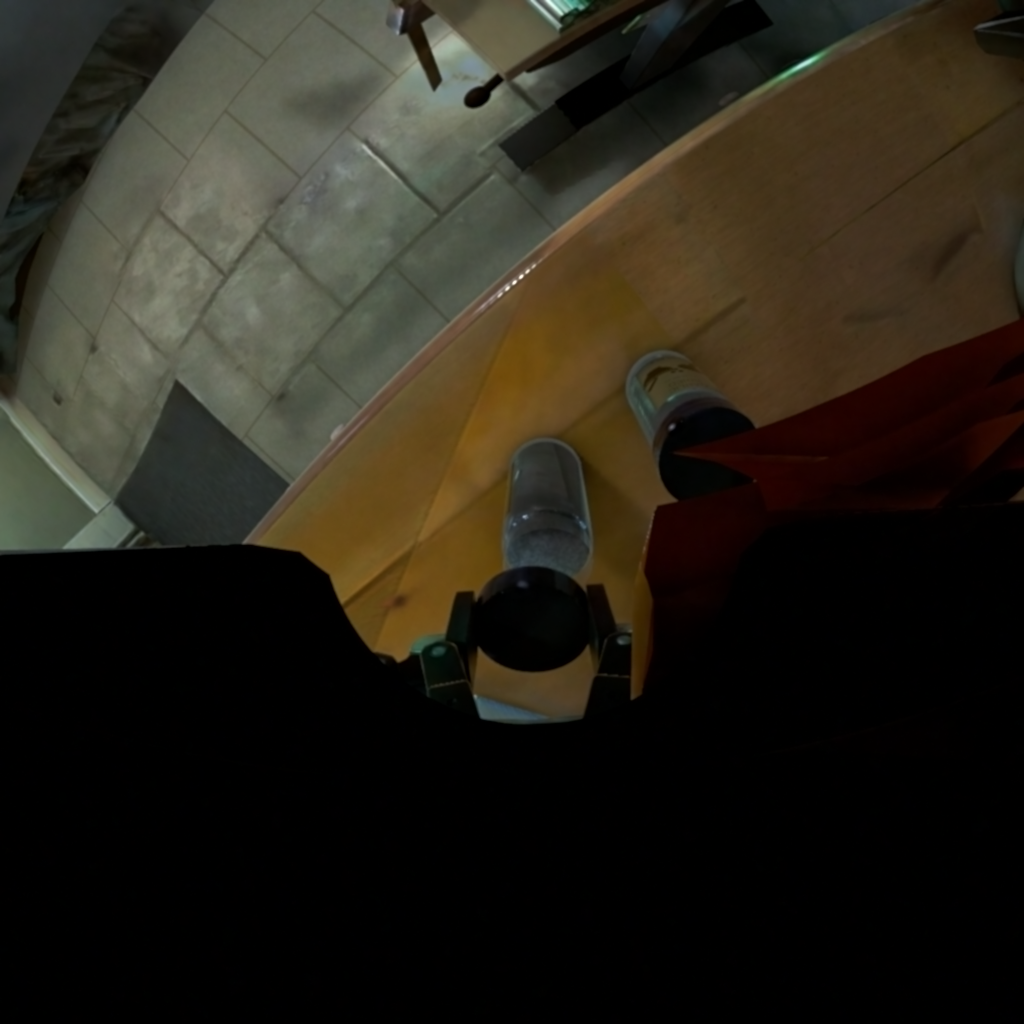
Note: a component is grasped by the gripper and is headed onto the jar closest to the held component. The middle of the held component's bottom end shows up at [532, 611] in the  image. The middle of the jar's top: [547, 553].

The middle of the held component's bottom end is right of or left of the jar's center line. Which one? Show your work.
Leading end at [532, 611], jar at [547, 553]
Gap along the axis ≈ 37.8 mm
Pushed straight on, it lands at [533, 552]
Its miss has a component of 14.3 px left
Scale that way ≈ 2.23 px/mm
Offset = 14.3 / 2.23 = 6.4 mm
Answer: Left
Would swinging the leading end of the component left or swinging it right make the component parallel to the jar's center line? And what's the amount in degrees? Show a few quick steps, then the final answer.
Leading end at [532, 611]
10 mm back along its center line: [532, 628]
If it were straight, that would be at [532, 629]
The difference has a component of 0.3 px left
At about 2.67 px/mm, that's 0.3 / 2.67 = 0.1 mm
Its rear end leans asin(0.1 / 10) = 1° that way, so its leading end points right
Answer: Left, 1 deg
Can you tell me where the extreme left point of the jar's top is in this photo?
[506, 554]
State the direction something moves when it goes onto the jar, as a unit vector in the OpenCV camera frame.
[0.04, -0.54, 0.84]
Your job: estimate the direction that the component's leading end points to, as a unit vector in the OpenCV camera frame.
[0.05, -0.50, 0.87]
